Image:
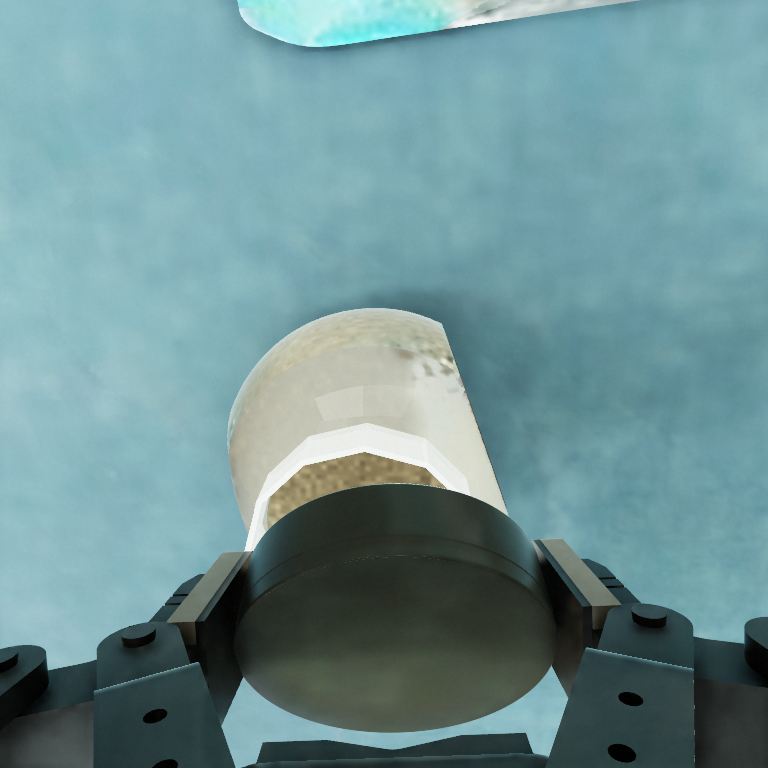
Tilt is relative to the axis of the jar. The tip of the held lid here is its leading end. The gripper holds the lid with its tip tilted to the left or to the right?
The tip is tilted to the left.
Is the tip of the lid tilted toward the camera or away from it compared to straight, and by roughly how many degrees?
Toward the camera, 17°
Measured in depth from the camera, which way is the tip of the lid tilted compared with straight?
Toward the camera
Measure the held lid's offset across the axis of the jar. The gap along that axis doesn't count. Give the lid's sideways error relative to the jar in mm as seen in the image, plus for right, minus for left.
+7.1 mm
